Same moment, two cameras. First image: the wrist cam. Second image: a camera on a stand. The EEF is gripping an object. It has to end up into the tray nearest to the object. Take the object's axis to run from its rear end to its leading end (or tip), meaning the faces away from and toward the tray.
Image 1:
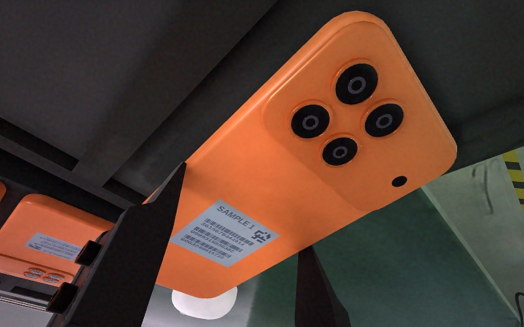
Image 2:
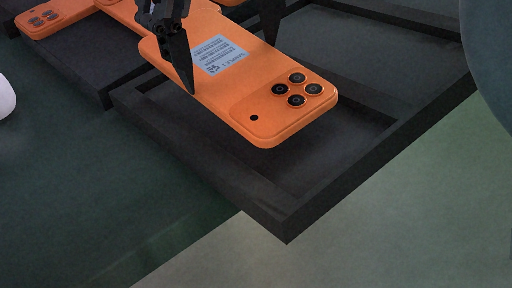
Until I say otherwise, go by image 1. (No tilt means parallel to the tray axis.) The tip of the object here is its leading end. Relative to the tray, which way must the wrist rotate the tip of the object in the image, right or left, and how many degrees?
Right, 7.3 degrees
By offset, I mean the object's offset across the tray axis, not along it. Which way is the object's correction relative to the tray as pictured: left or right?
Right
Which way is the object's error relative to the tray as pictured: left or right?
Left
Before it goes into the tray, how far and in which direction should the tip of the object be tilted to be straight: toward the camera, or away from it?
8.6° toward the camera
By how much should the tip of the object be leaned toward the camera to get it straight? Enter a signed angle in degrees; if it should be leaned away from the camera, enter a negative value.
8.6°
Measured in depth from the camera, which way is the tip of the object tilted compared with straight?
Away from the camera
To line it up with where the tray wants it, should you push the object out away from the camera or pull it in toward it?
Pull in
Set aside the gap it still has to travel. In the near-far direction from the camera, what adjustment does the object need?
Move it nearer the camera.
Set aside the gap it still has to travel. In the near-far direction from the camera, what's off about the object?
It's too far from the camera.
